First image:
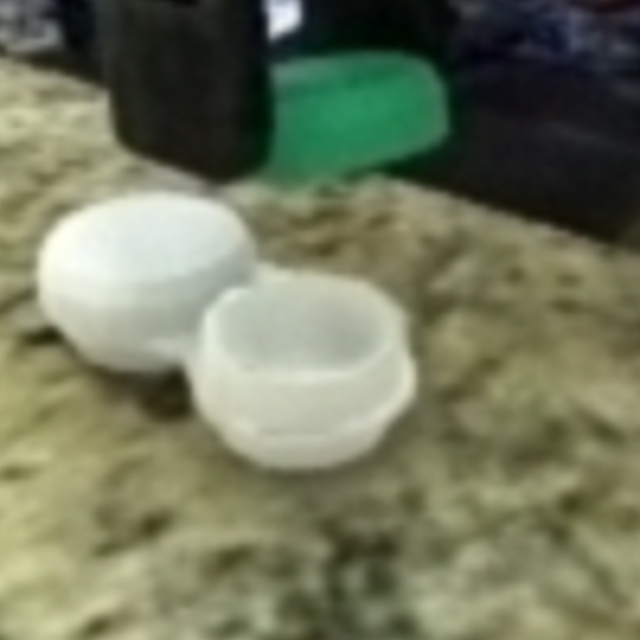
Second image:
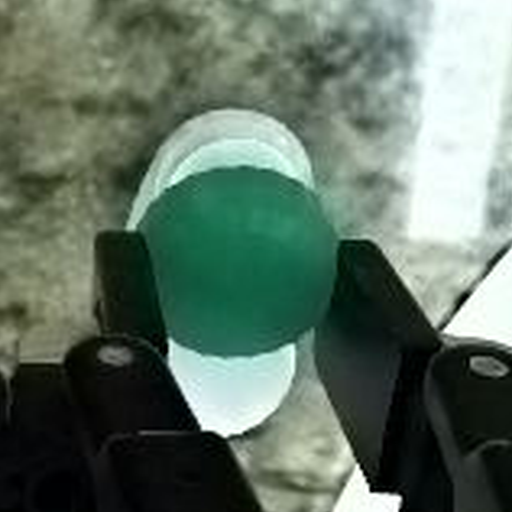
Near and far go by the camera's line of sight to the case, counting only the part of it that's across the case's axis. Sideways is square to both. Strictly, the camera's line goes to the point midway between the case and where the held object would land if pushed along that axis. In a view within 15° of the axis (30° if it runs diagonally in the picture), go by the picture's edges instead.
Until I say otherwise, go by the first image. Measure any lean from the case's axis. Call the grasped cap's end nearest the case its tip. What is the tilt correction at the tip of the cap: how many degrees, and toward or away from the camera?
10° away from the camera

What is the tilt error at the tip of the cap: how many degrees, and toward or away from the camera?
10° toward the camera

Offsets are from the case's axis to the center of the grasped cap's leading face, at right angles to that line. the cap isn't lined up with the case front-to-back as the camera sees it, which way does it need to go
forward, toward the camera

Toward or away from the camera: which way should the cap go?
Toward the camera

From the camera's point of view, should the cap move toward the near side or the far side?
Toward the near side.

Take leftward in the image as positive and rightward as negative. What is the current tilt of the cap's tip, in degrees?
-10°

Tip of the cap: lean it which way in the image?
Left

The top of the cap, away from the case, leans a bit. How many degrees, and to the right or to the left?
10° to the left

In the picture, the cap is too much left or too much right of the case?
Too much right
